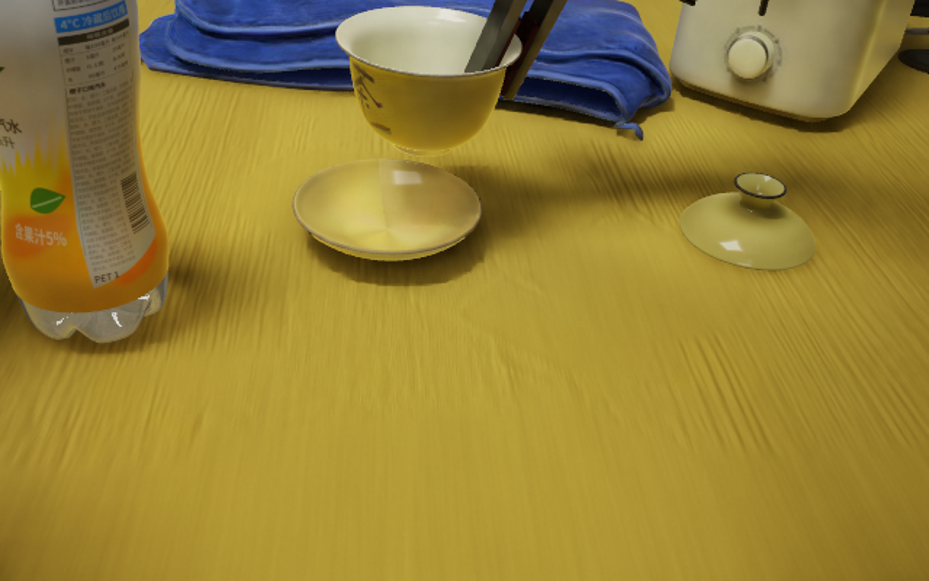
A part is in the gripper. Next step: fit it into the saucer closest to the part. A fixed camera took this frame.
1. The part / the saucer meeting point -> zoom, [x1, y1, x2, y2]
[240, 0, 680, 440]
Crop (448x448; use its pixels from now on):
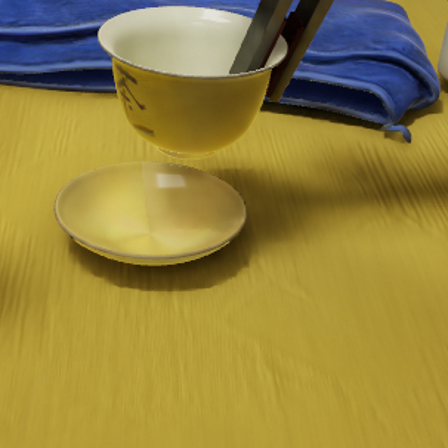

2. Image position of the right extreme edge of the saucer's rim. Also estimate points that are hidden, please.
[242, 209]

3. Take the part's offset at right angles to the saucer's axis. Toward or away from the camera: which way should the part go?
Toward the camera

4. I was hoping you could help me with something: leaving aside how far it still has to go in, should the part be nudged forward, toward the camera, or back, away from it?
forward

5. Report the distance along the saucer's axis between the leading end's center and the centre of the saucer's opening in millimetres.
23.6 mm

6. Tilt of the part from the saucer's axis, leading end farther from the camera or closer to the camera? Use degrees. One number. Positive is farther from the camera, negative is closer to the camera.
0

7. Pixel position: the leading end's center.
[187, 144]

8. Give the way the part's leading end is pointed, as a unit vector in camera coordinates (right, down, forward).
[-0.08, 0.81, 0.58]

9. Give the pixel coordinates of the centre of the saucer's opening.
[151, 205]

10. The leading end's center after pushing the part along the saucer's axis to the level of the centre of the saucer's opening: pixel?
[185, 185]

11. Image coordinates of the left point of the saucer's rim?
[58, 200]

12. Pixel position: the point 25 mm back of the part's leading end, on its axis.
[189, 98]
